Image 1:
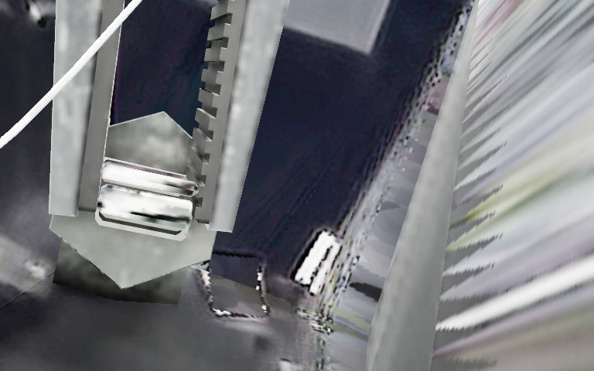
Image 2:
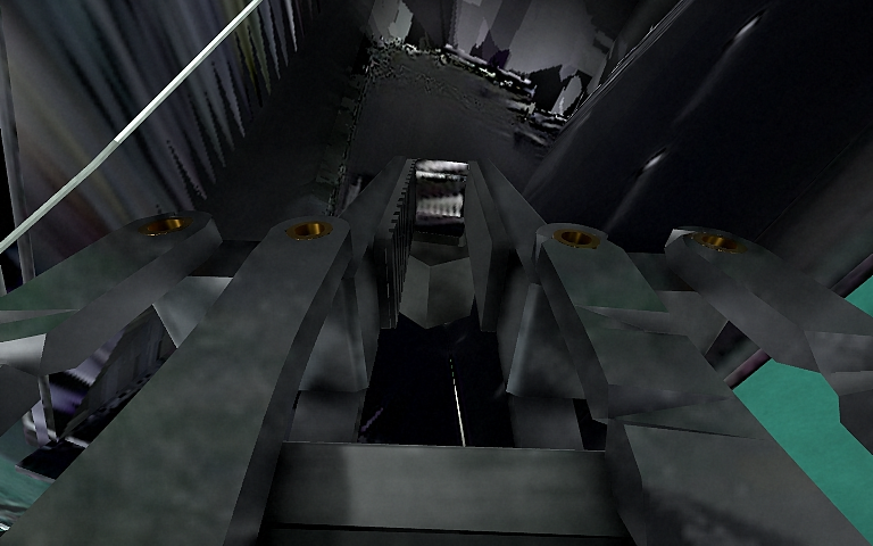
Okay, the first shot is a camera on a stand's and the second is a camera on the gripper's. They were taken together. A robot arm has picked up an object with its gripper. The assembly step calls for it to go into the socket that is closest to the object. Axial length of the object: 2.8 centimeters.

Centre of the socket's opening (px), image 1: [143, 199]
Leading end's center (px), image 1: [143, 198]
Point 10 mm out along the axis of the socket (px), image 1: [144, 201]
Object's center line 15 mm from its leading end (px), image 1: [144, 192]
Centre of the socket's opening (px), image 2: [437, 231]
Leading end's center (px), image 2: [437, 227]
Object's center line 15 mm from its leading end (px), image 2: [441, 194]
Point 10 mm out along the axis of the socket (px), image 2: [438, 209]
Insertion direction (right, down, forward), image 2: [-0.06, 0.73, 0.68]
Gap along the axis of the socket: 2.5 mm
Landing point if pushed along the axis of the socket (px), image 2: [437, 232]
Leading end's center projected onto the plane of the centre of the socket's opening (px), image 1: [142, 198]
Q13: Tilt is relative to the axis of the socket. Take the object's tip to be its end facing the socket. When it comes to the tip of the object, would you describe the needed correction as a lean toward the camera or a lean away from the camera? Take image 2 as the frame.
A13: Toward
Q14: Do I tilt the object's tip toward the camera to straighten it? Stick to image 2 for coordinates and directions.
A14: Yes.
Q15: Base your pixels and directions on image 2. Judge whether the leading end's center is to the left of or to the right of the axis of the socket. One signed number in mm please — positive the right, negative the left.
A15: 0.2
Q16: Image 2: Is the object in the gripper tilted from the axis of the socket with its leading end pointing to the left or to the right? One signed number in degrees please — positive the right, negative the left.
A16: -1
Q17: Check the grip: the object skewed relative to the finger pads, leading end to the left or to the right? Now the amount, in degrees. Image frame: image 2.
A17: Left, 3°
